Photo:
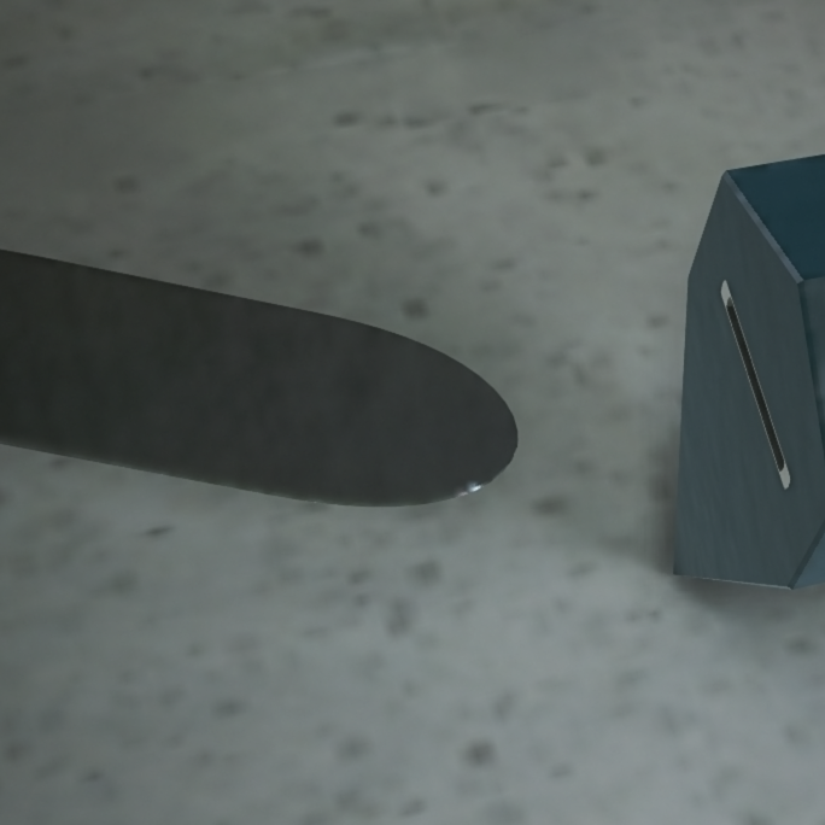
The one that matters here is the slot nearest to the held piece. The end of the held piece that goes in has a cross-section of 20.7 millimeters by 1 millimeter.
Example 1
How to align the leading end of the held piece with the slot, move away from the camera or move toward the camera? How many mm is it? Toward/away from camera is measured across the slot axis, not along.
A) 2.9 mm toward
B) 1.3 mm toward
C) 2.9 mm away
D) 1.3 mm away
C
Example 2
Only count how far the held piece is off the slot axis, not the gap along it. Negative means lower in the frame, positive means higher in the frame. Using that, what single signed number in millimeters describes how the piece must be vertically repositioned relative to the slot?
+1.8 mm
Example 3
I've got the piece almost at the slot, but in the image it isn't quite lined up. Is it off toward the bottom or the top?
bottom
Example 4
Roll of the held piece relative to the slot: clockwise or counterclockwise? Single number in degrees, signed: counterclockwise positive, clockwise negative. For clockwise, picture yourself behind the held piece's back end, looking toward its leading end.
3.1
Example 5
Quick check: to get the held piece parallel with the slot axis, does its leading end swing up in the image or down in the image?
up
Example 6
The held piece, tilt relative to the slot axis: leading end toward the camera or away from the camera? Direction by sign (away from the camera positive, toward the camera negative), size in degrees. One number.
-7.7
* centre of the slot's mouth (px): (754, 383)
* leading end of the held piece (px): (517, 445)
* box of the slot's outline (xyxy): [725, 294, 785, 474]
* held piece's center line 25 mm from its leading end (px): (294, 400)
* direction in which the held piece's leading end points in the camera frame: [0.97, 0.20, 0.14]
